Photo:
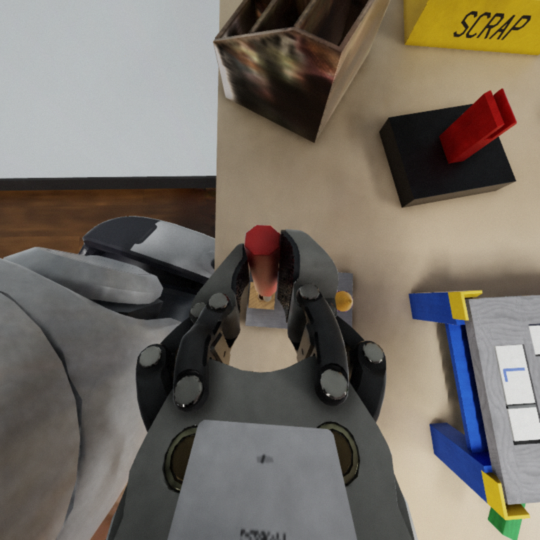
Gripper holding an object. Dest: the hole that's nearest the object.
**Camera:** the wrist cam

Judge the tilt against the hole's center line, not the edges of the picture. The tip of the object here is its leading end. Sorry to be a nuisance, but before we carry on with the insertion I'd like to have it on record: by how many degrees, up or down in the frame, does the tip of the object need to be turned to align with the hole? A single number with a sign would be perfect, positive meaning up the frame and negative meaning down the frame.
+13.7°

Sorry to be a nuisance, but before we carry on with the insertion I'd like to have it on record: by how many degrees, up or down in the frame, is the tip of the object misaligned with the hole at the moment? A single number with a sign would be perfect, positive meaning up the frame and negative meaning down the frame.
-13.7°

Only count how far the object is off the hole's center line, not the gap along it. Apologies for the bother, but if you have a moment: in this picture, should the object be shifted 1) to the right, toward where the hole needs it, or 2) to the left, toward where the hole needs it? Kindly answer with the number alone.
2

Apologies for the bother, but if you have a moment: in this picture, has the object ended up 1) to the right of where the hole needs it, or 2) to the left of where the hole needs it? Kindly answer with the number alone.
1

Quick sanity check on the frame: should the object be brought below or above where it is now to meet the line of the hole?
Above

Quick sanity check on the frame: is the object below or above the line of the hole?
Below
